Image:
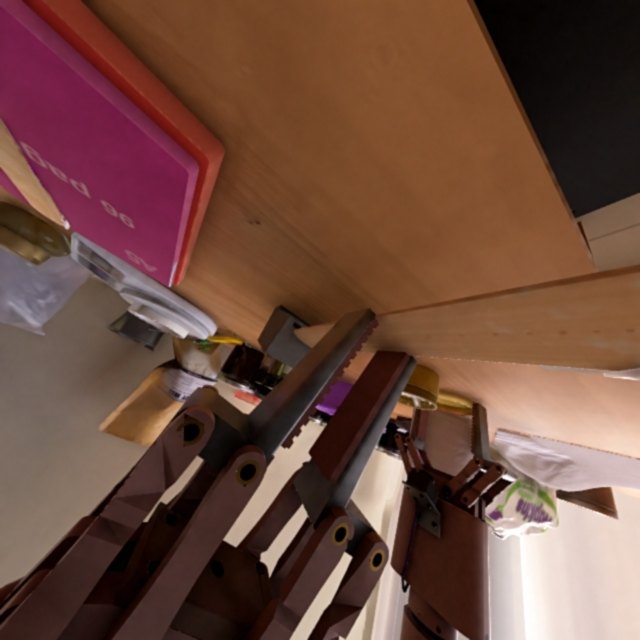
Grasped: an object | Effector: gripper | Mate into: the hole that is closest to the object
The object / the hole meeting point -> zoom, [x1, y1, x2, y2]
[250, 290, 350, 390]
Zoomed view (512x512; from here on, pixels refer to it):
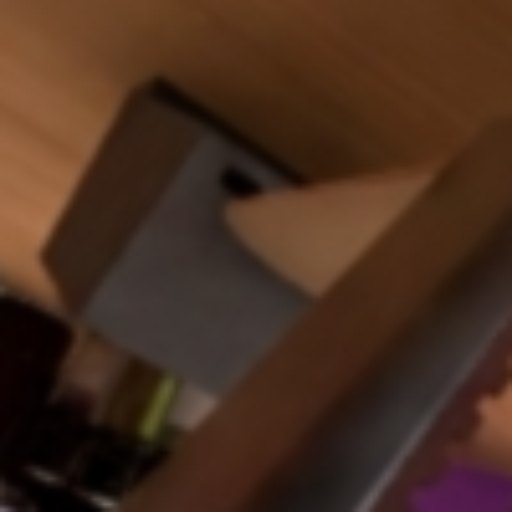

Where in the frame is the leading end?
(261, 253)

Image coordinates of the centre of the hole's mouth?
(281, 212)

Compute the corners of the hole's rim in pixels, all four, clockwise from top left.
(228, 163), (343, 241), (331, 259), (215, 182)

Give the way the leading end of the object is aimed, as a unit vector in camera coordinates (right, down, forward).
[-0.42, 0.09, 0.90]

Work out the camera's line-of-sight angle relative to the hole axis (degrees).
24 deg

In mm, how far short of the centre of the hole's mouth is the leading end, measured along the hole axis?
3 mm

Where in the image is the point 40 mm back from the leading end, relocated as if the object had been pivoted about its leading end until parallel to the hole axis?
(350, 319)

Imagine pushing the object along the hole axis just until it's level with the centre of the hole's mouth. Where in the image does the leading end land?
(256, 249)

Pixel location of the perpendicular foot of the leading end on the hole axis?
(287, 216)

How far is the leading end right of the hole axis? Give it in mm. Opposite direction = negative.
-5

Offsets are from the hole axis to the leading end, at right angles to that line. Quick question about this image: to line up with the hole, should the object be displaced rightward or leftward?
It should be displaced rightward.

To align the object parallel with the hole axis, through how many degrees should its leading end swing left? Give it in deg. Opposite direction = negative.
-1

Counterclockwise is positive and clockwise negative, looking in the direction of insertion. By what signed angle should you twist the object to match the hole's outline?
+9°

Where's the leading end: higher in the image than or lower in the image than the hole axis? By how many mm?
lower, 6 mm

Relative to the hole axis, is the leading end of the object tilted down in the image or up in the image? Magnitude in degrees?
down, 15 deg

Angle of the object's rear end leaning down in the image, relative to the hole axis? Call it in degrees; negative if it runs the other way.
-15
